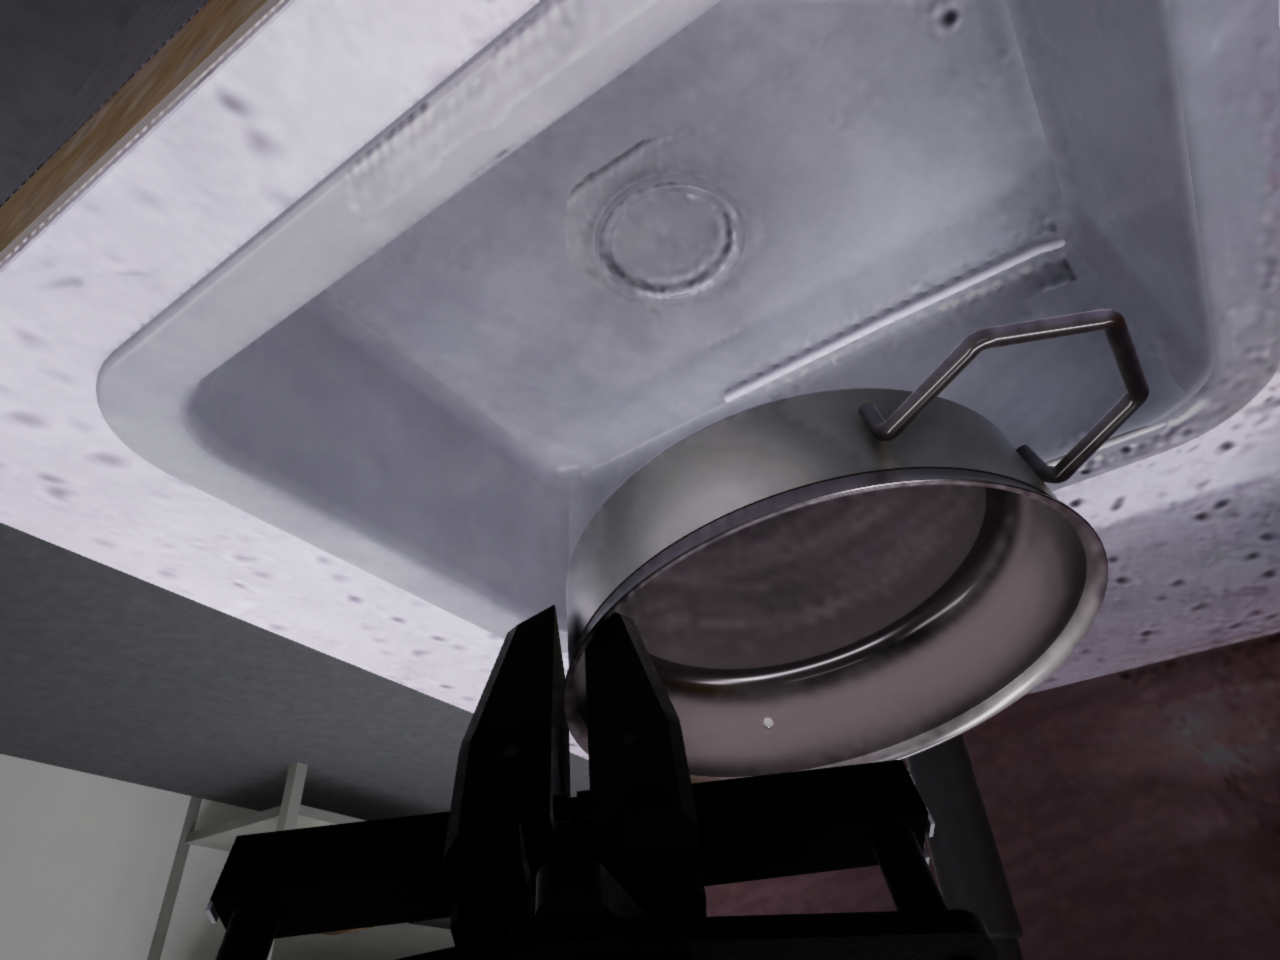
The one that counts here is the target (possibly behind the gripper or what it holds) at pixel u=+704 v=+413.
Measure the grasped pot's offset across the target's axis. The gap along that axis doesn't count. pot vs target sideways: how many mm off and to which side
13.6 mm, right

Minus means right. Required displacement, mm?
13.6 mm

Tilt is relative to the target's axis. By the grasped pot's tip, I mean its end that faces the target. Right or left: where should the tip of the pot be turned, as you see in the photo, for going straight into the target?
right

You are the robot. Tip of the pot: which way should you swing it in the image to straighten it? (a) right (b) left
a

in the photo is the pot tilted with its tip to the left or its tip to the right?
left

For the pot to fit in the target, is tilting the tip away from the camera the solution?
No

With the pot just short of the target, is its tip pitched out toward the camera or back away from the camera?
Back away from the camera

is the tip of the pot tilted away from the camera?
yes
